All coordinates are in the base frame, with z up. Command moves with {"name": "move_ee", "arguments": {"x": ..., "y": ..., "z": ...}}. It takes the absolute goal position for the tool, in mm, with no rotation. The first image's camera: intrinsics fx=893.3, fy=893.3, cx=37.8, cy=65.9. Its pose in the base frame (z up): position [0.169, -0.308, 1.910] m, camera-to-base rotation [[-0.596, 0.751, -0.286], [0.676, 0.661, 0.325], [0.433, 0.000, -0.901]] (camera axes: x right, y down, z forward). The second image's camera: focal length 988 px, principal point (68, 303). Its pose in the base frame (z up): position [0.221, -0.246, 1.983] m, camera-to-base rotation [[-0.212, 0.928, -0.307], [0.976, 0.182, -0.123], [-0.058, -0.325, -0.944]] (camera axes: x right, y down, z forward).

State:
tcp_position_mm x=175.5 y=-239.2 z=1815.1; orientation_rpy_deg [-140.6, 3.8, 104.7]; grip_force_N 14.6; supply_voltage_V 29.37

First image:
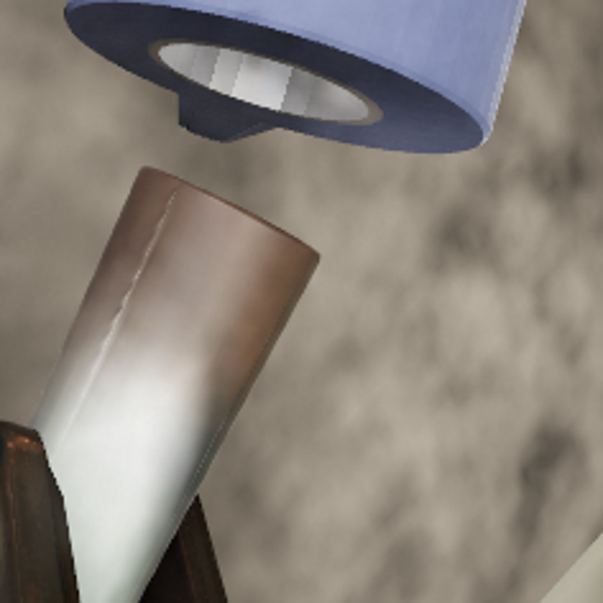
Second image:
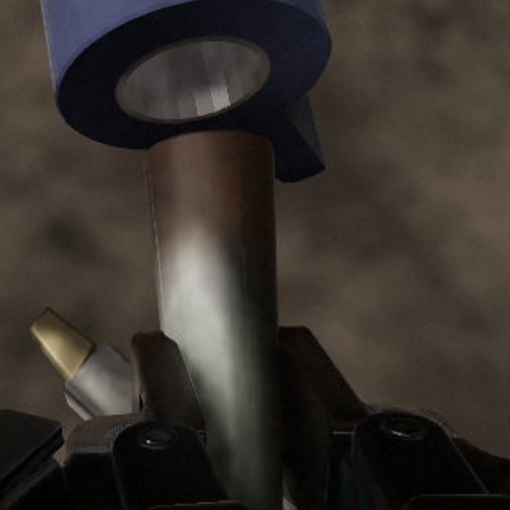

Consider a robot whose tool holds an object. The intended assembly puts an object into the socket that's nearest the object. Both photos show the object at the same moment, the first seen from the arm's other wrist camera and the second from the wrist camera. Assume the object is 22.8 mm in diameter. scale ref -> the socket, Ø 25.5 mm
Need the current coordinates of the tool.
x=175.5 y=-239.2 z=1815.1

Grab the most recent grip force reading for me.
14.6 N
